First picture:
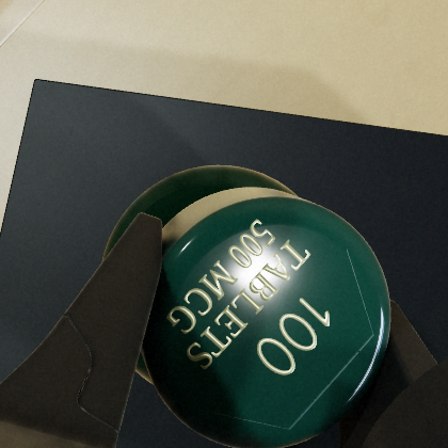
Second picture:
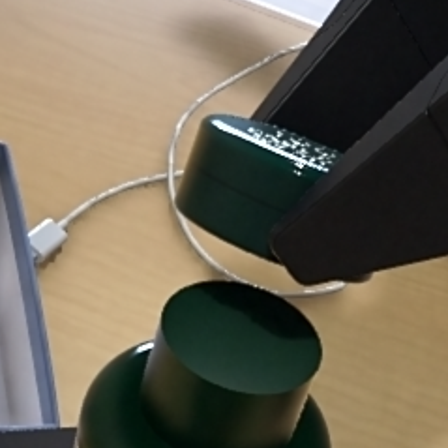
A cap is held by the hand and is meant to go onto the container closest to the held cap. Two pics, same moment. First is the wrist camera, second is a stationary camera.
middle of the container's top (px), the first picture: (202, 266)
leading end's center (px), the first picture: (247, 300)
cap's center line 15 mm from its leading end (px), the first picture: (269, 322)
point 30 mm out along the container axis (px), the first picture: (179, 245)
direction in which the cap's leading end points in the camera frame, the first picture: [-0.26, -0.07, 0.96]
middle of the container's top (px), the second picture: (242, 334)
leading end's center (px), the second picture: (272, 240)
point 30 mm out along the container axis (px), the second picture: (286, 207)
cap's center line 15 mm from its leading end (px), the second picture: (301, 165)
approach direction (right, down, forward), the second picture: [-0.31, 0.71, 0.64]
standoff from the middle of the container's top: 14 mm
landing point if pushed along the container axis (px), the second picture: (253, 296)
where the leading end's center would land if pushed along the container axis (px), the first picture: (252, 306)
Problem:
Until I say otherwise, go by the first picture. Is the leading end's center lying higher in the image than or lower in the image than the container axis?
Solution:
lower
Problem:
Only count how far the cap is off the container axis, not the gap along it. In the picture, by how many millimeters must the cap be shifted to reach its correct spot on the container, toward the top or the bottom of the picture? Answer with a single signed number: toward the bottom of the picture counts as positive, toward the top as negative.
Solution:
-7 mm
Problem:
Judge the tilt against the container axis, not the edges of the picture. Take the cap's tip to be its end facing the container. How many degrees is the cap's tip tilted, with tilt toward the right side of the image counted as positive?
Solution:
-17°
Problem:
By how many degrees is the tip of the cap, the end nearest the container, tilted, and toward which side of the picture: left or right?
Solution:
17° to the left
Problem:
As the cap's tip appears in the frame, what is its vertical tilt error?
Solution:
Tip tilted up
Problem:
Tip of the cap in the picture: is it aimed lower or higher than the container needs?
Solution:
higher
